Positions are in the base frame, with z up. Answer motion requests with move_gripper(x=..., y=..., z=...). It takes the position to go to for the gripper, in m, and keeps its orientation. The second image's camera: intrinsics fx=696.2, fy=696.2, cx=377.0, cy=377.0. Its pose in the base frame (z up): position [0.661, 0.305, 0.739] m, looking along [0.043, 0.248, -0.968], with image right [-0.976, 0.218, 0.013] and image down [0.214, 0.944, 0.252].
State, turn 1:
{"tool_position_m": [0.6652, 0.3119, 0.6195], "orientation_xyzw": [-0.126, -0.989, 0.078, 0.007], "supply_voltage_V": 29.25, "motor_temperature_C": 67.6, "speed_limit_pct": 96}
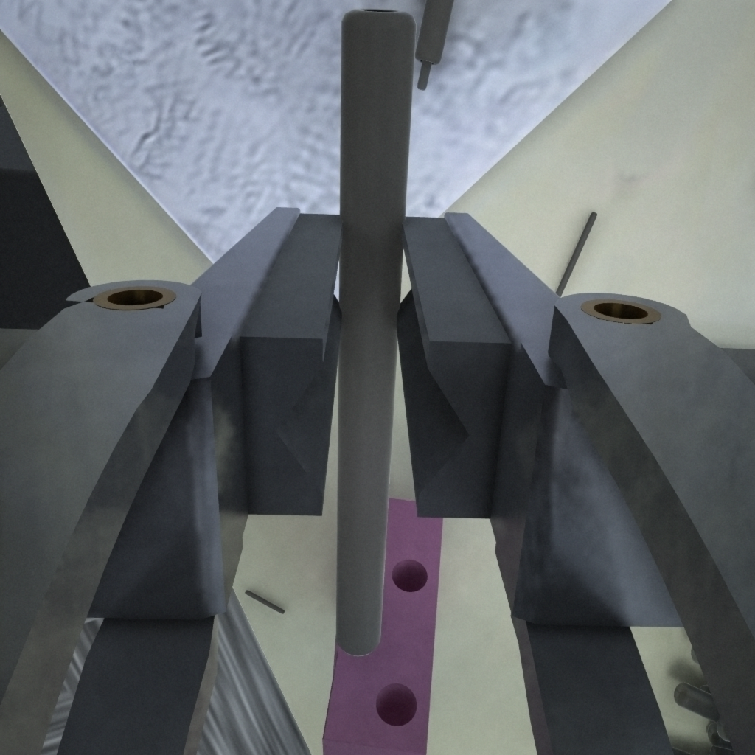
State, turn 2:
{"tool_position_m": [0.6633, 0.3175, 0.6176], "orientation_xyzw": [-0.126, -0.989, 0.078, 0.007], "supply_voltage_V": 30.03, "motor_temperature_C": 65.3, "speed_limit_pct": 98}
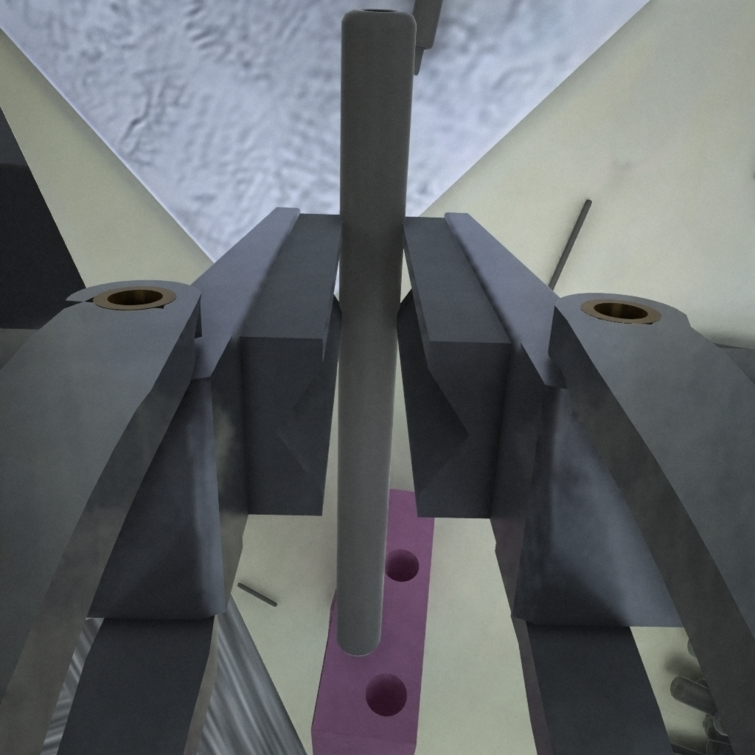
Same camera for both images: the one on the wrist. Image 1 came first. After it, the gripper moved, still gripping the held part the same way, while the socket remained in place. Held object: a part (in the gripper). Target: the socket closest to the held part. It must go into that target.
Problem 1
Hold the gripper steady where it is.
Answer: move_gripper(x=0.6633, y=0.3175, z=0.6176)
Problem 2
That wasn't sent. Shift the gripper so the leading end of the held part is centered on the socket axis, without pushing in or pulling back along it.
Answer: move_gripper(x=0.6539, y=0.3177, z=0.6139)
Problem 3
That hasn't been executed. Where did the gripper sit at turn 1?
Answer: [0.6652, 0.3119, 0.6195]
